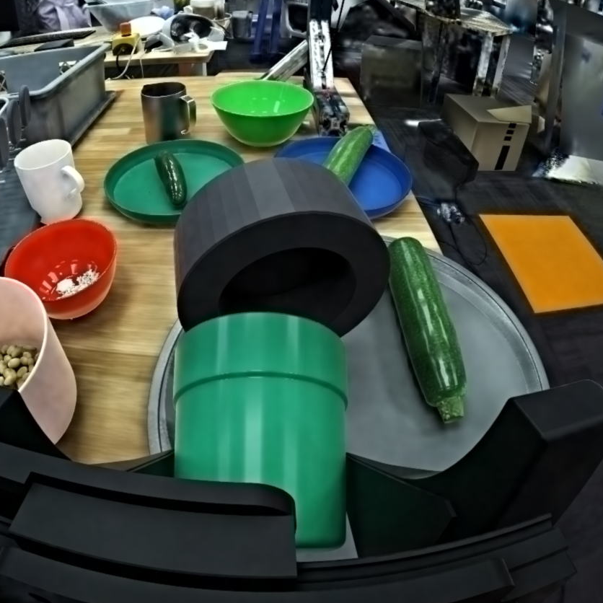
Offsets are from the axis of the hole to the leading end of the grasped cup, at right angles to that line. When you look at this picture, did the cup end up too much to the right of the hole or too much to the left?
left

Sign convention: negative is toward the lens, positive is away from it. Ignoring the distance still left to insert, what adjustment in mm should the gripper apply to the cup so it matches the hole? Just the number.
13.7

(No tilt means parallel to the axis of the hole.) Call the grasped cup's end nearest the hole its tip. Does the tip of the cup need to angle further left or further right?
Further left

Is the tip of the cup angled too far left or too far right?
Too far right

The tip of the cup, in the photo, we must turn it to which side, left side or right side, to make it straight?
left
